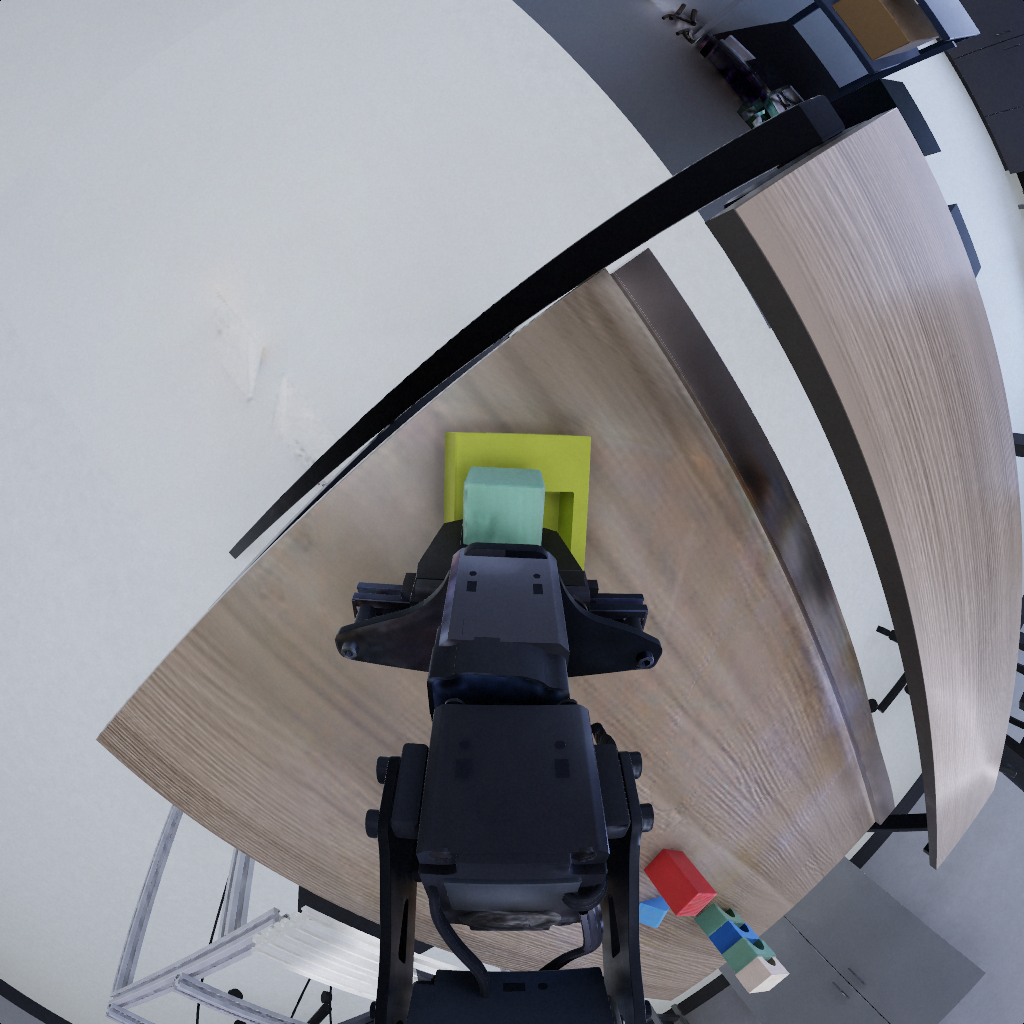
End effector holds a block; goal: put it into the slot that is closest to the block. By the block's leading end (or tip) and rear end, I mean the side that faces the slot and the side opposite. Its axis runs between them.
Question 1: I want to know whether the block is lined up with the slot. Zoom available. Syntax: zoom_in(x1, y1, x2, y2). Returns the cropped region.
zoom_in(370, 380, 720, 730)
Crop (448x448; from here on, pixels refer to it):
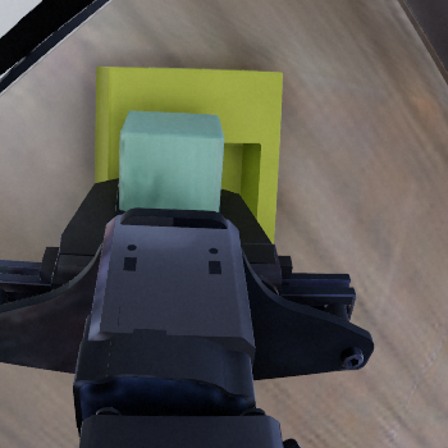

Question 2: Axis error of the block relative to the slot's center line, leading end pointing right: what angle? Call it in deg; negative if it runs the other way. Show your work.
Leading end at (169, 202)
10 mm back along its center line: (169, 213)
If it were straight, that would be at (177, 209)
The difference has a component of 8.1 px left
At about 3.04 px/mm, that's 8.1 / 3.04 = 2.7 mm
Its rear end leans asin(2.7 / 10) = 16° that way, so its leading end points right
=> 16

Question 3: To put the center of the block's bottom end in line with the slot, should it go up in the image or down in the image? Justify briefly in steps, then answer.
Leading end at (169, 202), slot at (215, 231)
Gap along the axis ≈ 9.7 mm
Pushed straight in, it lands at (162, 196)
Its miss has a component of 39.1 px up in the image
Scale that way ≈ 2.74 px/mm
Offset = 39.1 / 2.74 = 14.3 mm
=> Down

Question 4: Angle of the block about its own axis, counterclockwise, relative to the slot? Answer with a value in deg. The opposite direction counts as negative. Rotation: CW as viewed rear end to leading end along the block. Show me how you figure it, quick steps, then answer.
Across its leading end, its midline runs from (126, 200) to (213, 204)
Matched to the slot, that would run from (126, 200) to (213, 204)
So it's rolled about 0°
=> 0

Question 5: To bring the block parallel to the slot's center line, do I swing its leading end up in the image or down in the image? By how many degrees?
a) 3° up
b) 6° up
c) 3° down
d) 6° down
d

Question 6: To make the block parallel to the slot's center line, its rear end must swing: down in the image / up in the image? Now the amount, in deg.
Up, 6°
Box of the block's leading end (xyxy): [124, 109, 219, 286]
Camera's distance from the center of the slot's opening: 23.1 cm
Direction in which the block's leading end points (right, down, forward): [-0.01, -0.29, 0.96]
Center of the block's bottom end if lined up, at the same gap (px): (224, 238)
